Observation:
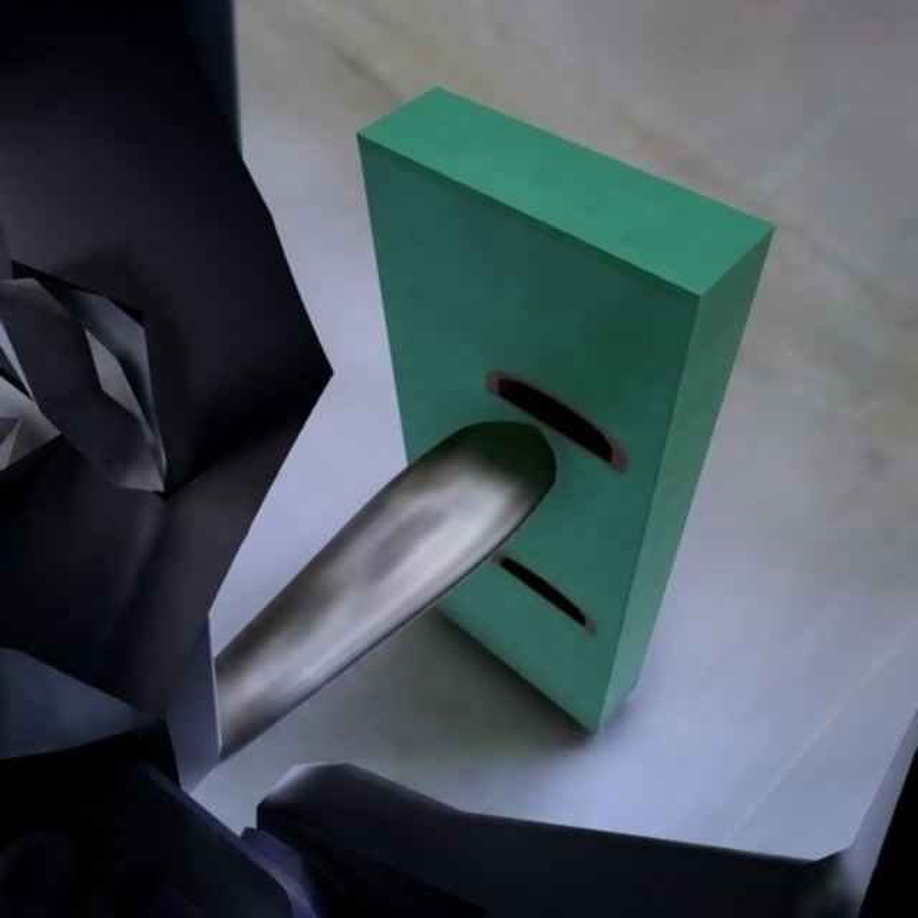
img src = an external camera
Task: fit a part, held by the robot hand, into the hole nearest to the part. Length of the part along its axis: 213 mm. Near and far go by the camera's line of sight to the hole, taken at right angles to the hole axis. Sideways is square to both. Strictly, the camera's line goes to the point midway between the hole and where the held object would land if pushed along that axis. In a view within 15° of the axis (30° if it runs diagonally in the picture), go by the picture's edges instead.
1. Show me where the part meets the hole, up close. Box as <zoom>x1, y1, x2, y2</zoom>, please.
<zoom>220, 240, 710, 730</zoom>
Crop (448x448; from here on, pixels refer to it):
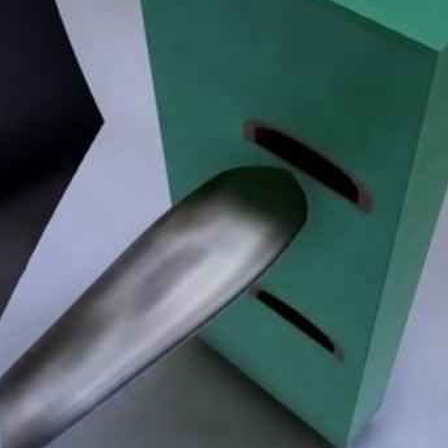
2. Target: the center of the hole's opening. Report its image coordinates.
(304,159)
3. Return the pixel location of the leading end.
(286,172)
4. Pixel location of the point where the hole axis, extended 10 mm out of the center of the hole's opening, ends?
(270,190)
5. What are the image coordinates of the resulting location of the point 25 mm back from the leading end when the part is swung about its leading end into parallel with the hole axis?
(194,257)
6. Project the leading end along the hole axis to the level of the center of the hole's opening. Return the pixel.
(303,157)
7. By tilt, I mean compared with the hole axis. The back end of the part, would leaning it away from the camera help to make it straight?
Yes
